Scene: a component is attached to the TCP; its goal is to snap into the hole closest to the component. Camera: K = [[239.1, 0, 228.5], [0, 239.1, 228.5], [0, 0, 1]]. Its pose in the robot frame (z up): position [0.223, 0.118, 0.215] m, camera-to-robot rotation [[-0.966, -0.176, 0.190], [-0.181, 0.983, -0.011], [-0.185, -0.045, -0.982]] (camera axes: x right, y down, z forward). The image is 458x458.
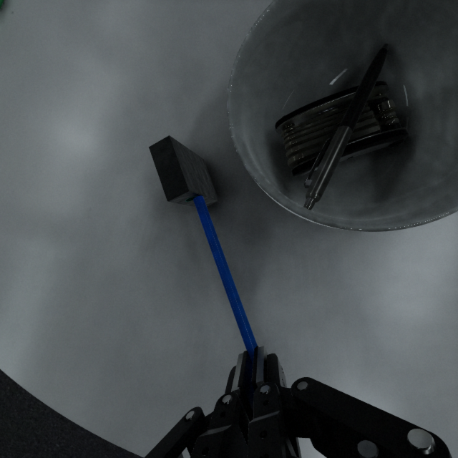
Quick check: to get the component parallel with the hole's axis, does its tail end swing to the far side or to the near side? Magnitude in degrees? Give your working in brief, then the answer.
If it were straight, the component would be seen about 74° from end-on
It's seen about 70° from end-on
Its tail end leans 74 - 70 = 4° to the near side, so its leading end points to the far side
Answer: 4° to the far side

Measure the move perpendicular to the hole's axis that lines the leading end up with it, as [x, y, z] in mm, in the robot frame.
[4.0, 2.4, 1.8]

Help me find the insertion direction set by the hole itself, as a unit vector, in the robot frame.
[0.52, -0.86, 0.00]

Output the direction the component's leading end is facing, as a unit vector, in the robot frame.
[0.54, -0.84, -0.08]
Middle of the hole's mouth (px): [191, 199]
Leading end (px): [198, 198]
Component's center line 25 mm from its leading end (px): [209, 228]
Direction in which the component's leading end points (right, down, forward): [-0.35, -0.92, 0.19]
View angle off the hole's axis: 74°

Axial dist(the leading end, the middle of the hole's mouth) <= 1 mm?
Yes
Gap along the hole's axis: 0.8 mm
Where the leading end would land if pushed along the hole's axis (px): [197, 197]
